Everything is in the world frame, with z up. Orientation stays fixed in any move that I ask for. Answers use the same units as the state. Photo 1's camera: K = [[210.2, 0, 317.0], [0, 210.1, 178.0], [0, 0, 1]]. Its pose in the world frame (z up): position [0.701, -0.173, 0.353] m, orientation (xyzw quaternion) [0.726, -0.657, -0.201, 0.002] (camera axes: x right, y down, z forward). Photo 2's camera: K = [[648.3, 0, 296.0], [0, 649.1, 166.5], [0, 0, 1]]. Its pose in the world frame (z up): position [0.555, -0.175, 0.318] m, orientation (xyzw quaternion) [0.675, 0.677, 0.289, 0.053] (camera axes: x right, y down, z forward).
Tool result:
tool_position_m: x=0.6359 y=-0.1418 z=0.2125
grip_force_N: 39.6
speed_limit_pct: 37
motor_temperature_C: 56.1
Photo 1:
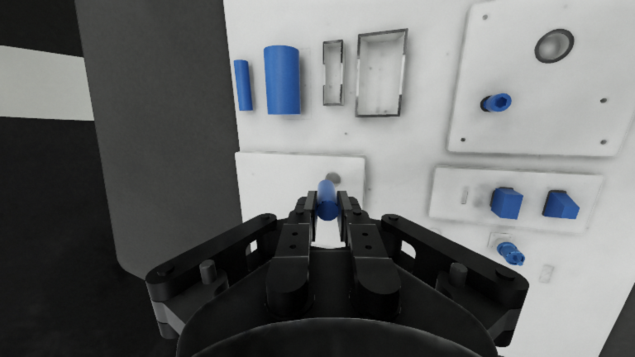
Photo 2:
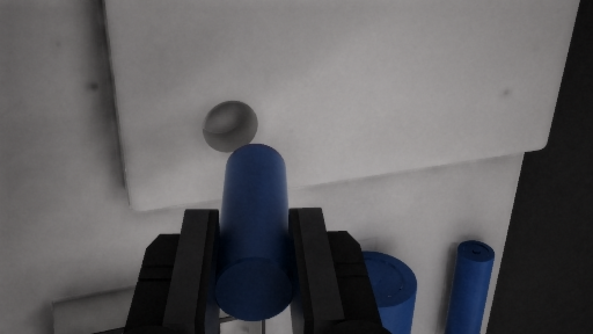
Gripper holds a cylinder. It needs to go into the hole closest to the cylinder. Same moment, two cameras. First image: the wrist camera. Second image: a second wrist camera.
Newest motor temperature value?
56.1 C
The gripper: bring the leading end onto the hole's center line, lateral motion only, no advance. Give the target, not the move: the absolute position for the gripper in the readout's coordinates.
x=0.6357 y=-0.1422 z=0.2125
